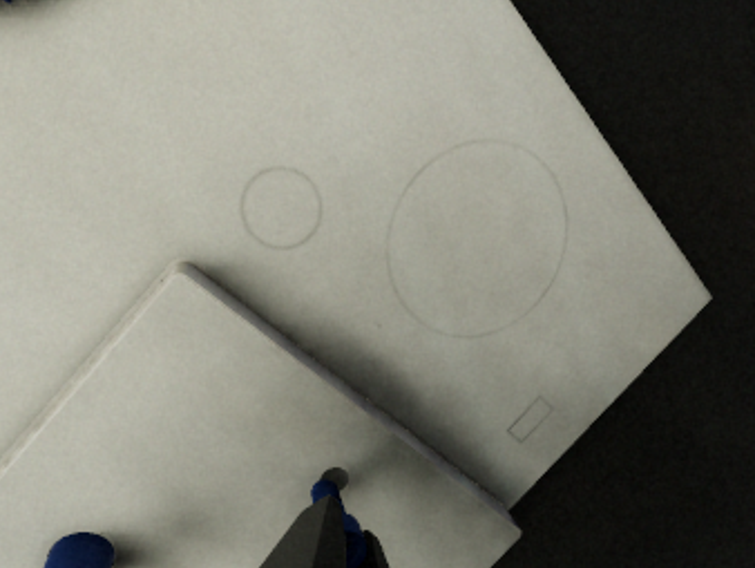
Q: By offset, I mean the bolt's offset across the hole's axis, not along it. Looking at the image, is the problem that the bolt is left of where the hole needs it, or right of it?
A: It's left of it.
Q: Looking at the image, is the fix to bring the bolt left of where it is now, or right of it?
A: The fix is to bring it right.
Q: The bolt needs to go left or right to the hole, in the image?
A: Right
